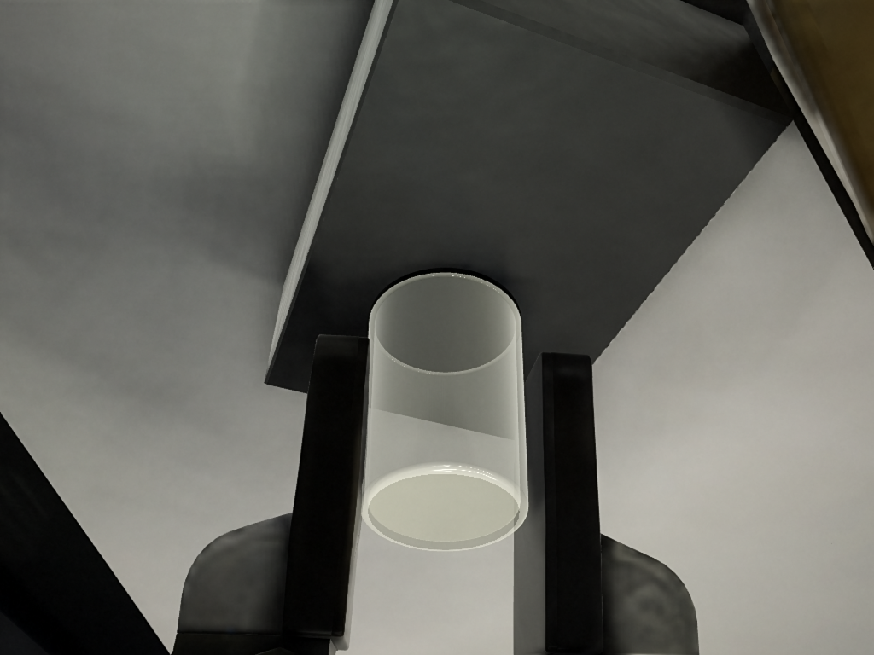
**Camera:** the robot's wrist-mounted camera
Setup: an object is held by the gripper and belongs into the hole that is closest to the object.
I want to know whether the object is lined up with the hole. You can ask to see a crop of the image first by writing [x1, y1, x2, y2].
[210, 100, 670, 560]
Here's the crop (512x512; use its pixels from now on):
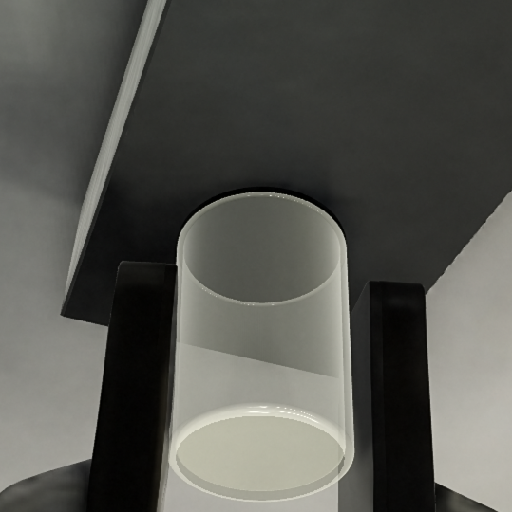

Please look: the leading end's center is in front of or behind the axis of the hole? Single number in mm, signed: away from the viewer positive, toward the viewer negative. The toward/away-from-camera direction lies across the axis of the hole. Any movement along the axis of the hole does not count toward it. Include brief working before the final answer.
Leading end at (261, 252), hole at (261, 248)
Gap along the axis ≈ 2.9 mm
Pushed straight in, it lands at (261, 237)
Its miss has a component of 11.0 px toward the viewer
Scale that way ≈ 4.71 px/mm
Offset = 11.0 / 4.71 = 2.3 mm
Answer: -2.3

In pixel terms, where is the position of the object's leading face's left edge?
(177, 252)

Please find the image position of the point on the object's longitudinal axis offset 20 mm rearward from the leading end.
(261, 368)

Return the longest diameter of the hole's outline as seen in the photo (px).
169

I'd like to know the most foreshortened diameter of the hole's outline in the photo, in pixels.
115

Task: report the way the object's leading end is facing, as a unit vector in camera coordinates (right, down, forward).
[0.01, -0.73, 0.68]

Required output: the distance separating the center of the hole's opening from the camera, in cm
12.7 cm
